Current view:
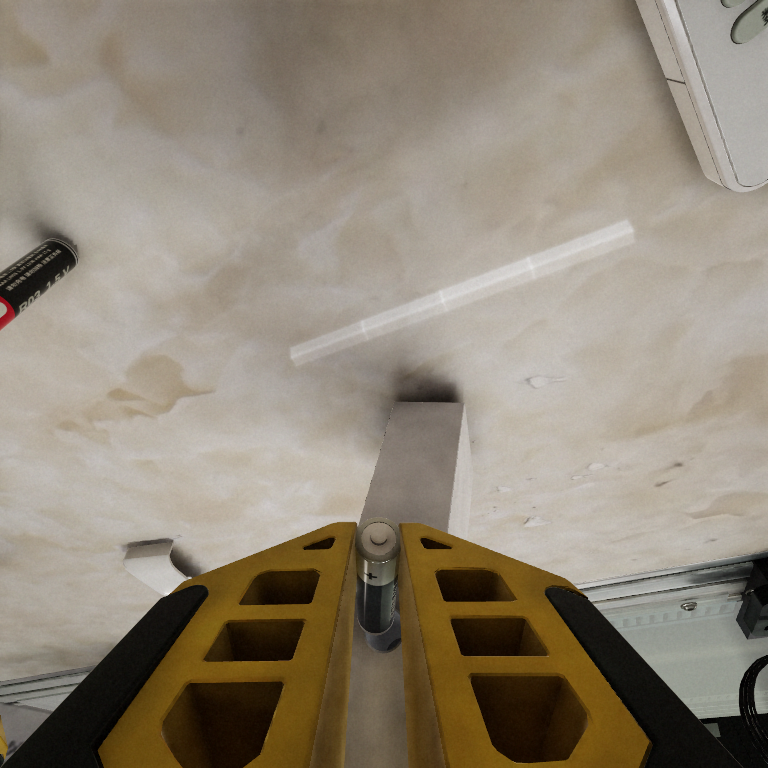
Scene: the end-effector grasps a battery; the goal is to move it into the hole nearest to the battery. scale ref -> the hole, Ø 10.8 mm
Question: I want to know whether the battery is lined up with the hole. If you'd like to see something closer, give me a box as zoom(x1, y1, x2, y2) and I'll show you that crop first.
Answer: zoom(310, 560, 430, 680)
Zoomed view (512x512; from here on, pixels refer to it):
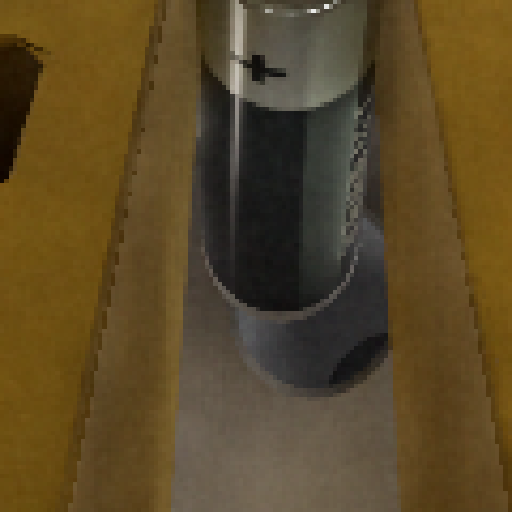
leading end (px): (280, 240)
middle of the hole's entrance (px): (317, 293)
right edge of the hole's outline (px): (399, 286)
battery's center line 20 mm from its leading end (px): (285, 108)
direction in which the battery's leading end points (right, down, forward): [-0.03, 0.75, 0.67]
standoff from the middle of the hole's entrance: 4 mm
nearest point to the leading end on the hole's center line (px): (304, 273)
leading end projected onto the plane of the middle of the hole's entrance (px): (293, 260)
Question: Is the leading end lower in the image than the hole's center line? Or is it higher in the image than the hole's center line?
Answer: higher
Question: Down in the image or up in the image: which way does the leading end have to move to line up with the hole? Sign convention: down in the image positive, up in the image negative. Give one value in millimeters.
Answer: 2
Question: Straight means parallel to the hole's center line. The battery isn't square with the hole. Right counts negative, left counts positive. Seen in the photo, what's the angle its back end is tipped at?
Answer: -14°
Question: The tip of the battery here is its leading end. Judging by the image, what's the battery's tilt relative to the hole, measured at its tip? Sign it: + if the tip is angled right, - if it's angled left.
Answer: -14°
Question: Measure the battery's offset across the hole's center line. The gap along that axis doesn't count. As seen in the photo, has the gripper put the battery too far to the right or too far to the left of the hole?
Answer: It has put it too far to the left.
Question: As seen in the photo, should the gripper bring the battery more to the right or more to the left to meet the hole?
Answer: It should bring it more to the right.
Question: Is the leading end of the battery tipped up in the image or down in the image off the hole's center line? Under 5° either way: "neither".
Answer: neither
